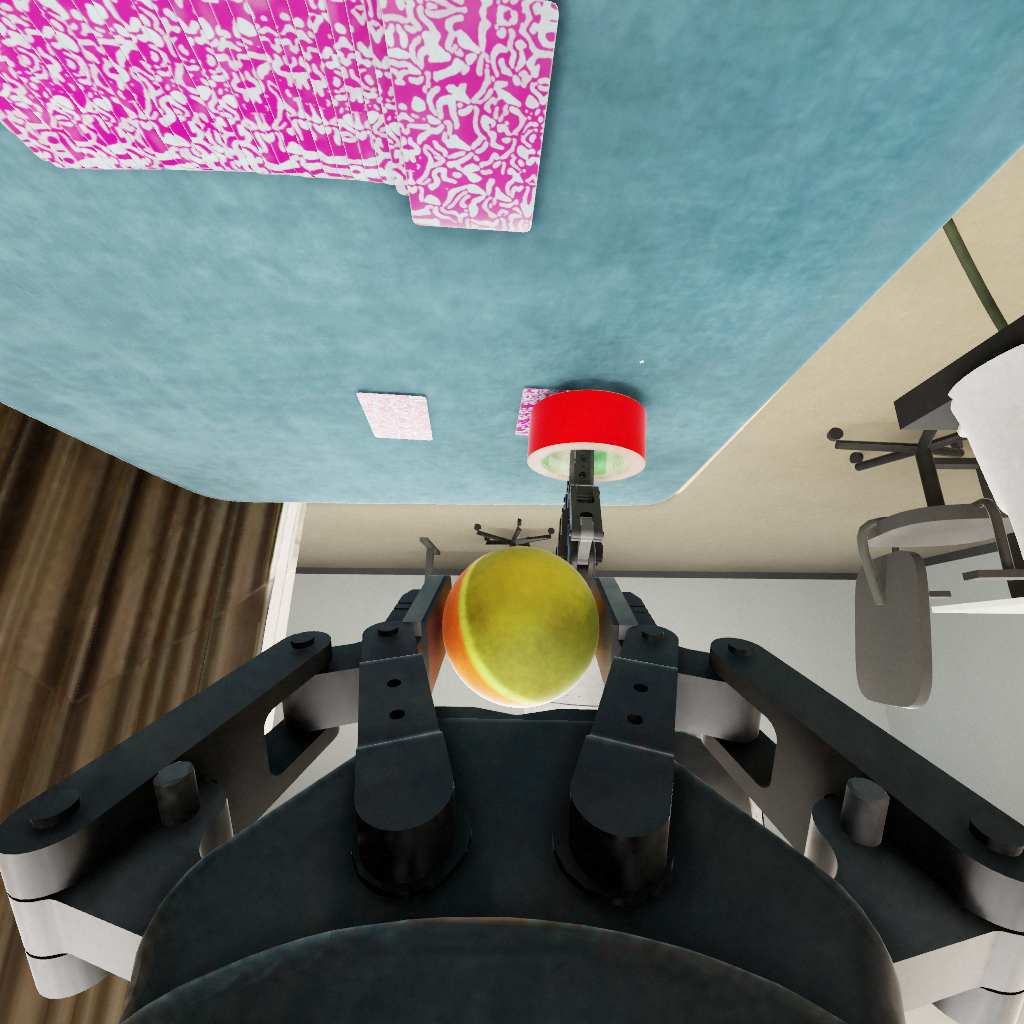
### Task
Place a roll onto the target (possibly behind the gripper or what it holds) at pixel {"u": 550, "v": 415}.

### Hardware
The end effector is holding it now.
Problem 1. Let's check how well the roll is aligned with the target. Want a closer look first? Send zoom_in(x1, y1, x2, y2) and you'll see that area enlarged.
zoom_in(450, 250, 750, 550)
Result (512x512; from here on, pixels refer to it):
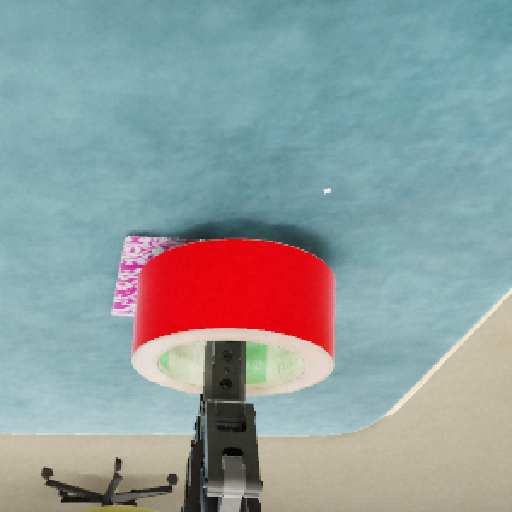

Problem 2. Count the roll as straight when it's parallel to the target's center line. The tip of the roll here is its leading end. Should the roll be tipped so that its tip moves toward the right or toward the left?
Its tip should move toward the left.

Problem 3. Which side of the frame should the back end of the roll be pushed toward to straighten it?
Right

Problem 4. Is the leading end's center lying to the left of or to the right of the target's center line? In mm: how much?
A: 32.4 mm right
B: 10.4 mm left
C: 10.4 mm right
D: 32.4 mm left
A

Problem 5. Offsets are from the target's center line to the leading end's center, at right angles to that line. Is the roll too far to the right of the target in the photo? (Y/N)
Y

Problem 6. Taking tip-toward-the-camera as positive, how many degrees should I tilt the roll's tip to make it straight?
-2.7 degrees

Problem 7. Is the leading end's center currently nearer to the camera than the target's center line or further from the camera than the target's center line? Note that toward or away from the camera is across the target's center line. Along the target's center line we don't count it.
nearer

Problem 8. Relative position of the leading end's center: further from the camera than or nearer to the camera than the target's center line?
nearer
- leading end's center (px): [234, 284]
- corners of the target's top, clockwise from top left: [126, 236], [244, 242], [209, 320], [112, 315]
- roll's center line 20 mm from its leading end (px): [232, 321]
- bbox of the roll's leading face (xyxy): [137, 237, 335, 322]
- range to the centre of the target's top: 43.7 cm
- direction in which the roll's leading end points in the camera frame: [0.08, -0.97, 0.23]
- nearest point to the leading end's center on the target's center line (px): [172, 294]
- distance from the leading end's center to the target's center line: 33.3 mm
